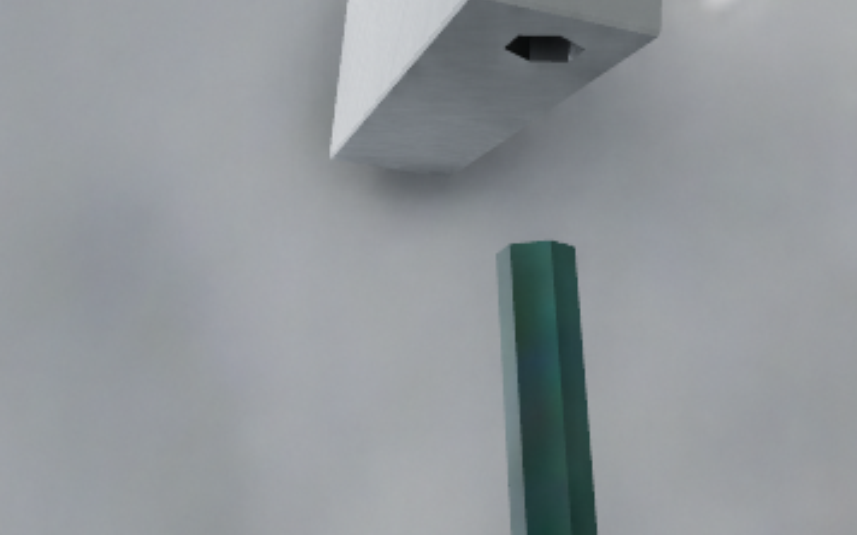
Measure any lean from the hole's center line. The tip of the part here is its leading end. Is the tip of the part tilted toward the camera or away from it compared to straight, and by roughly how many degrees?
Away from the camera, 4°

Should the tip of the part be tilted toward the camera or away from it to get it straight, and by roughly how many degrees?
Toward the camera, 4°

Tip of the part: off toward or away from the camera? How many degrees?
Away, 4°

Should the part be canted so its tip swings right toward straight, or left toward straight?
Right
